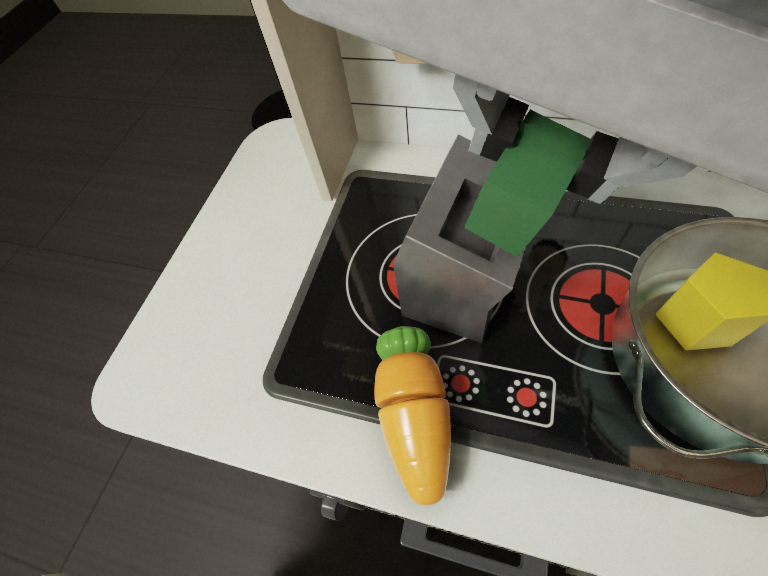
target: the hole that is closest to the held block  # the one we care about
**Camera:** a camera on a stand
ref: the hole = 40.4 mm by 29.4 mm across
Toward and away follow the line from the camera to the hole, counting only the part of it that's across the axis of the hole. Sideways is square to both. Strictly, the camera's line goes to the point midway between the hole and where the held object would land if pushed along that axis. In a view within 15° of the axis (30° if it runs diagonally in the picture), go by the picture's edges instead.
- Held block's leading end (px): (509, 210)
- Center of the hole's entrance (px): (478, 218)
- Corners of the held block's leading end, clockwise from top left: (501, 166), (552, 193), (517, 257), (464, 227)
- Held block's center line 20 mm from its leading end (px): (524, 186)
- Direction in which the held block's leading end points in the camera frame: [-0.02, 0.31, 0.95]
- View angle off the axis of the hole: 41.2°
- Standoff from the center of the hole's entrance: 20.3 mm
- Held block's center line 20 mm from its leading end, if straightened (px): (531, 181)

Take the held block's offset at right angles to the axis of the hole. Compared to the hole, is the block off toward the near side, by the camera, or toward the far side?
Toward the near side, 3.6 mm.

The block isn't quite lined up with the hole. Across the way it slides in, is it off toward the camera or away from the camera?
toward

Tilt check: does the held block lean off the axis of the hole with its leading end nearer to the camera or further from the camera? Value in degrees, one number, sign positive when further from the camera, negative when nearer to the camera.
+11.0

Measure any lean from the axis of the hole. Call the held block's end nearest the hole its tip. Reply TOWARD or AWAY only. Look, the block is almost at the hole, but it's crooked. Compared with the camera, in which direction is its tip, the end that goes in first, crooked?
AWAY

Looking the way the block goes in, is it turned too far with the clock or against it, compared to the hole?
With it

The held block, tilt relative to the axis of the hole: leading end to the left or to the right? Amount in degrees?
3.9° right

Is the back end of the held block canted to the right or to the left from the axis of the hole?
Left
